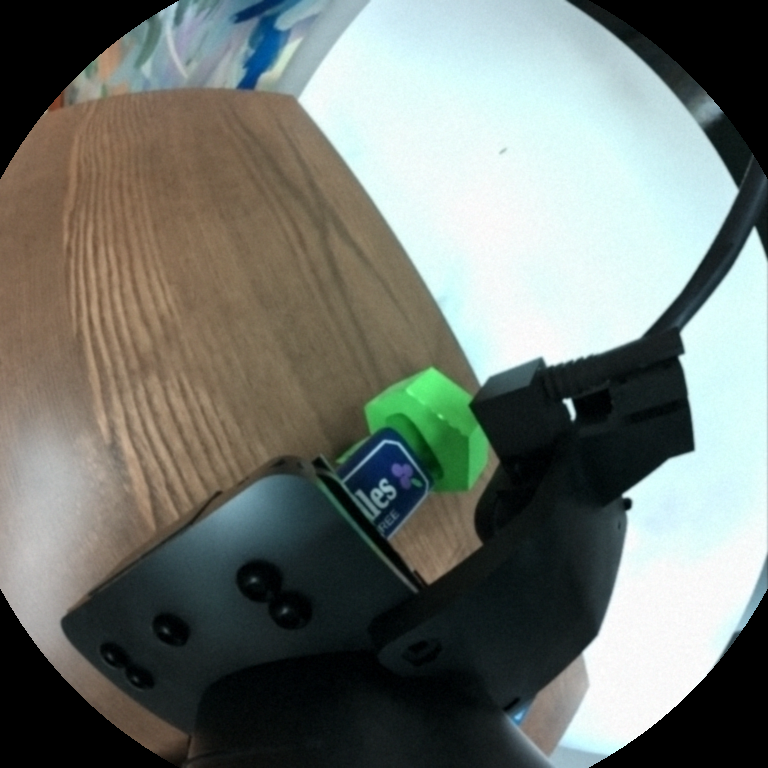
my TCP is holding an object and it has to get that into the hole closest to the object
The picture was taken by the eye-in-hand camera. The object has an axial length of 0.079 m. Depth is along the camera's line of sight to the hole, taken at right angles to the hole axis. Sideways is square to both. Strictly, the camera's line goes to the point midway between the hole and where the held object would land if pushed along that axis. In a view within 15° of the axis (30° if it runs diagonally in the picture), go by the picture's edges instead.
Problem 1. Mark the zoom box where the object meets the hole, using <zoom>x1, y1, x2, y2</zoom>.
<zoom>320, 400, 460, 540</zoom>
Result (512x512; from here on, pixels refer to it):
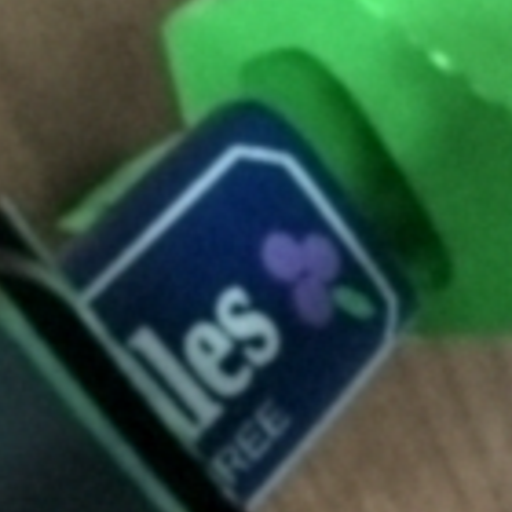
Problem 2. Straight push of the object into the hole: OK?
Not yet. Tilt the object's rear end 8° toward the viewer, pivoting on its leading end. Move the object 5.1 mm toward the viewer. Then slide it straight in.
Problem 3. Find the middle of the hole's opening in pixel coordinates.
(345, 178)
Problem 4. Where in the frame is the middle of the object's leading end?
(318, 210)
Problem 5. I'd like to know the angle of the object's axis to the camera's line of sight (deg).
64°
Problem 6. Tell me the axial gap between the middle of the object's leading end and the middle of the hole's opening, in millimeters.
3.4 mm
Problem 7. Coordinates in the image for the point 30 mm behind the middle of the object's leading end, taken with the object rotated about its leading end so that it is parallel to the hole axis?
(179, 353)
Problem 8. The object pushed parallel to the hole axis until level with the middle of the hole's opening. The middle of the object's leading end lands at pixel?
(332, 196)
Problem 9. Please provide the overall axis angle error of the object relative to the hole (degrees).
8°
